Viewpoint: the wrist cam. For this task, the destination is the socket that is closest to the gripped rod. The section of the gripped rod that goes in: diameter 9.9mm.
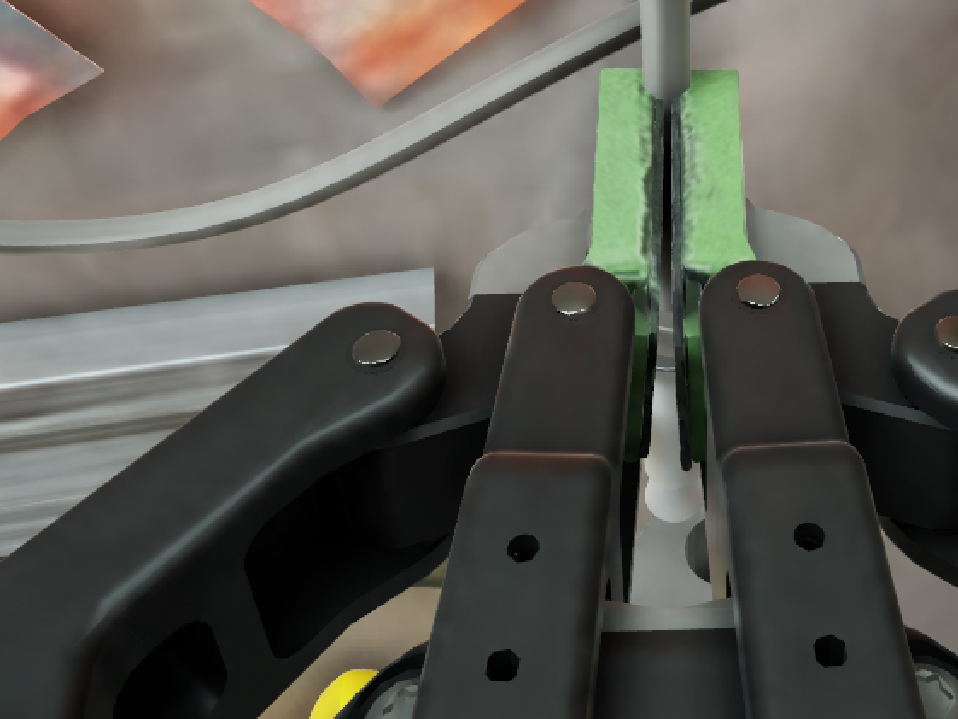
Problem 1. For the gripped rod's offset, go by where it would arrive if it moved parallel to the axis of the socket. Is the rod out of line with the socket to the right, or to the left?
left
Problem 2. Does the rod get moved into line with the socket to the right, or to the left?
right
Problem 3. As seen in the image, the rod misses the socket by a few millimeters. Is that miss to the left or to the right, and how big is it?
To the left, 8.3 mm
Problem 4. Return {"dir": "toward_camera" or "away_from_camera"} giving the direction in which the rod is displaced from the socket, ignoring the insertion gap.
{"dir": "toward_camera"}
